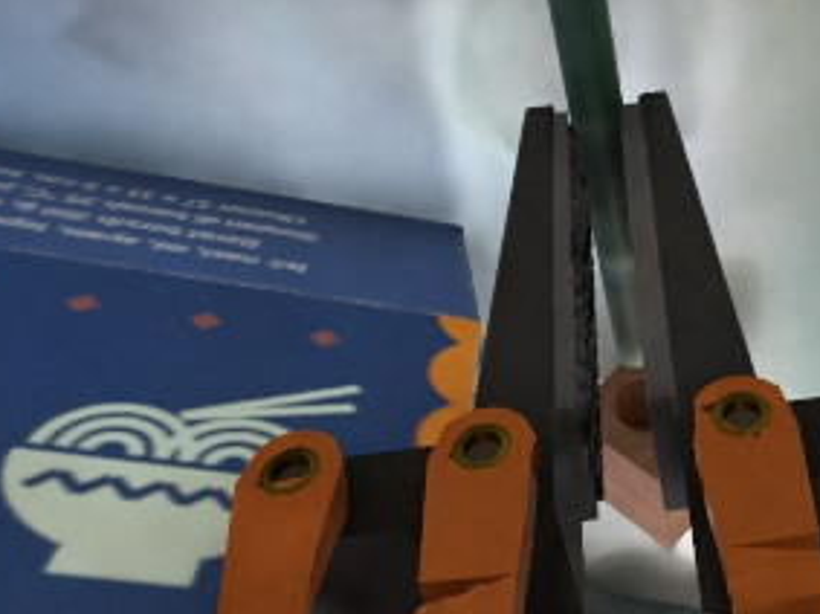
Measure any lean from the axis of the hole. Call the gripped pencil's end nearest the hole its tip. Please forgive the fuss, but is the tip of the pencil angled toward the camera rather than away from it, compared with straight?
Yes
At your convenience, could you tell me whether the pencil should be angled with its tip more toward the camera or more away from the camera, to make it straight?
Away
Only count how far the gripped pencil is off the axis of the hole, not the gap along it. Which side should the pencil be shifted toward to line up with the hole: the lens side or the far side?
the far side
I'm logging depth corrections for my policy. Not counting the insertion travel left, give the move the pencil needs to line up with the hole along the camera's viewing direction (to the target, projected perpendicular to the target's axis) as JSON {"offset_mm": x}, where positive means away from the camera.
{"offset_mm": 7.1}
